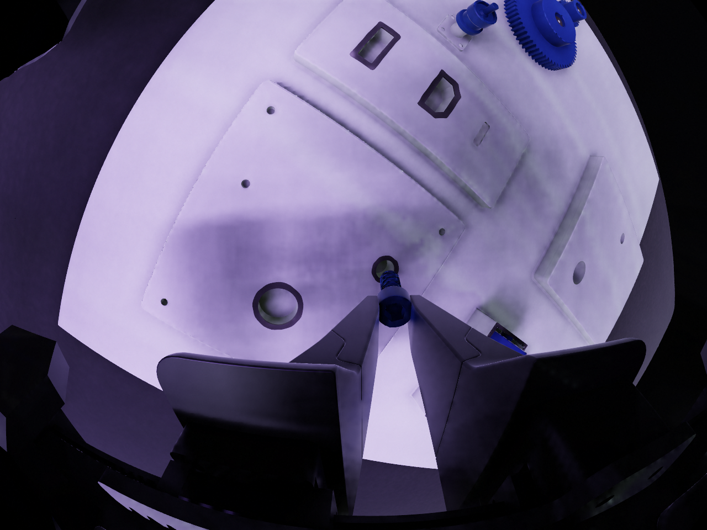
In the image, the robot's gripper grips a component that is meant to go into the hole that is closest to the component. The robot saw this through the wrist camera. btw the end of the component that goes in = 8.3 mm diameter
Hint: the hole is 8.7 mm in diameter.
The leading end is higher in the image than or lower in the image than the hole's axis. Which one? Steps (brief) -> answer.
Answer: Leading end at [389, 278], hole at [385, 269]
Gap along the axis ≈ 4.3 mm
Pushed straight in, it lands at [385, 275]
Its miss has a component of 5.9 px toward the bottom of the picture
Scale that way ≈ 2.17 px/mm
Offset = 5.9 / 2.17 = 2.7 mm
=> lower
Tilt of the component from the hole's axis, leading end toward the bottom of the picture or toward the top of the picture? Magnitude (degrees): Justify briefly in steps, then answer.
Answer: Leading end at [389, 278]
20 mm back along its center line: [393, 300]
If it were straight, that would be at [408, 295]
The difference has a component of 4.6 px toward the bottom of the picture
At about 2.51 px/mm, that's 4.6 / 2.51 = 1.8 mm
Its rear end leans asin(1.8 / 20) = 5° that way, so its leading end points toward the top of the picture
=> up, 5 degrees
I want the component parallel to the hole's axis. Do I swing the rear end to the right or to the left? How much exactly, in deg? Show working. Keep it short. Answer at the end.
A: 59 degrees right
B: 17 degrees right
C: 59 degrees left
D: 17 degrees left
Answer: Leading end at [389, 278]
20 mm back along its center line: [393, 300]
If it were straight, that would be at [408, 295]
The difference has a component of 14.5 px to the left
At about 2.51 px/mm, that's 14.5 / 2.51 = 5.8 mm
Its rear end leans asin(5.8 / 20) = 17° that way, so its leading end points to the right
=> B
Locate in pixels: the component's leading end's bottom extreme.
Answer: [389, 287]
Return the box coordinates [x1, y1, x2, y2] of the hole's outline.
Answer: [376, 260, 394, 279]
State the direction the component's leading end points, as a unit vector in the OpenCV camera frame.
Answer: [0.04, -0.36, 0.93]
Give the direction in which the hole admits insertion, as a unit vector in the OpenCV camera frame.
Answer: [-0.25, -0.27, 0.93]
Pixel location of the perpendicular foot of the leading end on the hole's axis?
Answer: [389, 272]
